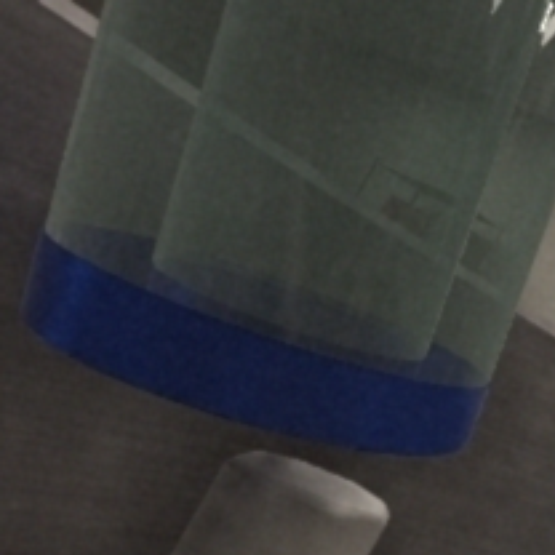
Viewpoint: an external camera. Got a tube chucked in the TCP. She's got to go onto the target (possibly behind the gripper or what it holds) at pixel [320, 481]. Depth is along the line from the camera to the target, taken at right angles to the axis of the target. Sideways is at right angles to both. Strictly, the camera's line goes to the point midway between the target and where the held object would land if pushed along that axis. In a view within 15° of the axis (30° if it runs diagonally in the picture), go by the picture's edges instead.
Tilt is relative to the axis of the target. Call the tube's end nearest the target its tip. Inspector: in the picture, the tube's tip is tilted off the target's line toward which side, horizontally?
Right
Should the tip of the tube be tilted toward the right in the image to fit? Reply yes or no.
no
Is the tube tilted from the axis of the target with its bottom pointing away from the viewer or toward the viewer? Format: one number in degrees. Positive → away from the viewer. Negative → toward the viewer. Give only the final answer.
7
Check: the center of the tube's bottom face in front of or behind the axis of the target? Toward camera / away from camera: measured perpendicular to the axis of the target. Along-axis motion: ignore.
In front
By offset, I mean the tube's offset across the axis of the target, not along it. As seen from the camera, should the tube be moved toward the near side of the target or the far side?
far
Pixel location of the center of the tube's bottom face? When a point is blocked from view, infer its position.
(279, 382)
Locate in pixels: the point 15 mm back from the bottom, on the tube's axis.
(338, 201)
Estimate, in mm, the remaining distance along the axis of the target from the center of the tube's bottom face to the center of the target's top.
6.8 mm
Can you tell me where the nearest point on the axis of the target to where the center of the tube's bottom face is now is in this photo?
(358, 413)
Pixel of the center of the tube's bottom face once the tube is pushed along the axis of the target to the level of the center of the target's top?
(236, 456)
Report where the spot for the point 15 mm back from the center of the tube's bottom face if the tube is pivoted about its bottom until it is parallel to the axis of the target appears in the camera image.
(372, 220)
